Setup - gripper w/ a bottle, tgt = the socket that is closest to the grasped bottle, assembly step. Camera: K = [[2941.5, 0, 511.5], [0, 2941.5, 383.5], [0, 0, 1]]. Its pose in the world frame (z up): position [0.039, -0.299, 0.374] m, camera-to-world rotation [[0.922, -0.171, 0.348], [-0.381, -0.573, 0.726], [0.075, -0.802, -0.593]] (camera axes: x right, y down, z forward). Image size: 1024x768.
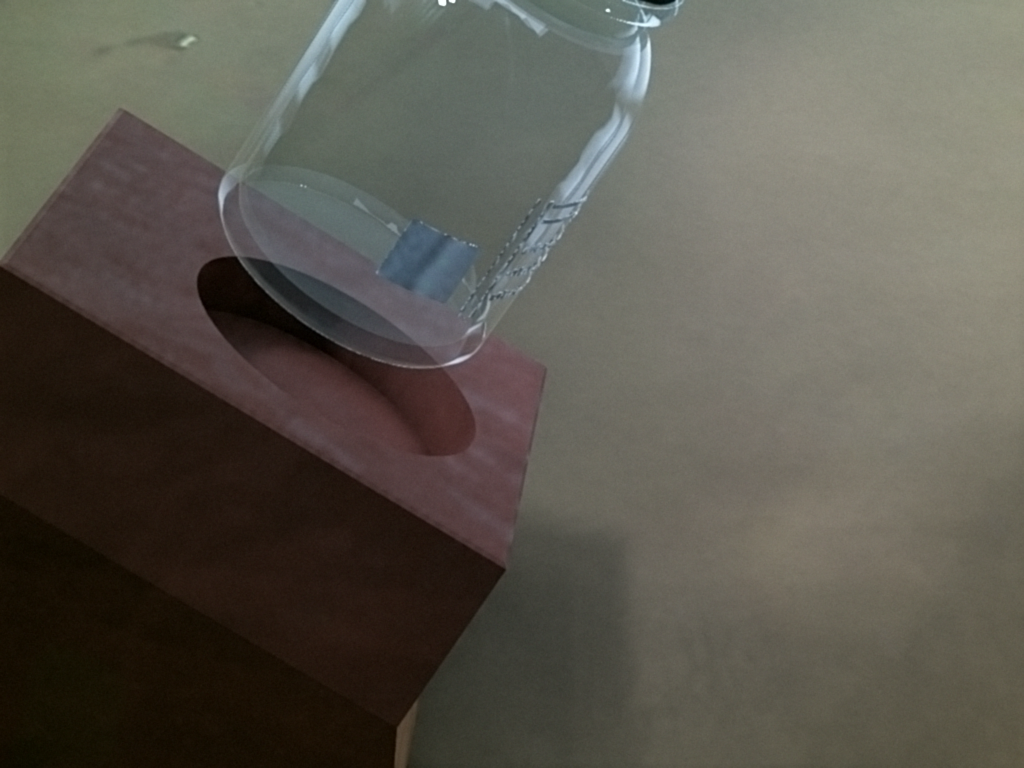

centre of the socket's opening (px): (338, 354)
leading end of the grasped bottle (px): (344, 273)
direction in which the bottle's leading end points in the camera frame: [-0.53, 0.72, 0.45]
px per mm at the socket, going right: 5.7
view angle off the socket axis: 69 deg
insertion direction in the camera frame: [-0.52, 0.78, 0.34]
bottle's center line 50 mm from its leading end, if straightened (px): (487, 48)
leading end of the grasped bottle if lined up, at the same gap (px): (353, 330)
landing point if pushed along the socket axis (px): (330, 295)
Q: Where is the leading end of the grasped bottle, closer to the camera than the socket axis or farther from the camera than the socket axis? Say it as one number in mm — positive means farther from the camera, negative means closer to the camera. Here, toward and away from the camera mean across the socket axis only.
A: 22.7
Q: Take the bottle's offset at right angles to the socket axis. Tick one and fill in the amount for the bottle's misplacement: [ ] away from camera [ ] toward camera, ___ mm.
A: Away from camera, 22.7 mm
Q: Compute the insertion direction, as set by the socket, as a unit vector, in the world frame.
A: [-0.50, 0.00, -0.87]
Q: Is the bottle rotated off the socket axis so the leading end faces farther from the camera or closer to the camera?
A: farther
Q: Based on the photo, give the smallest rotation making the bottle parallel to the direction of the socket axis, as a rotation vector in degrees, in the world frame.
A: [-5, 3, 3]
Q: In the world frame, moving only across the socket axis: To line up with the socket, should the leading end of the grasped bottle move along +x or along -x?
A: -x
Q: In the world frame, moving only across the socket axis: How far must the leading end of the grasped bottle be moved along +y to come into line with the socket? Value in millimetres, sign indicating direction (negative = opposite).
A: -22.4
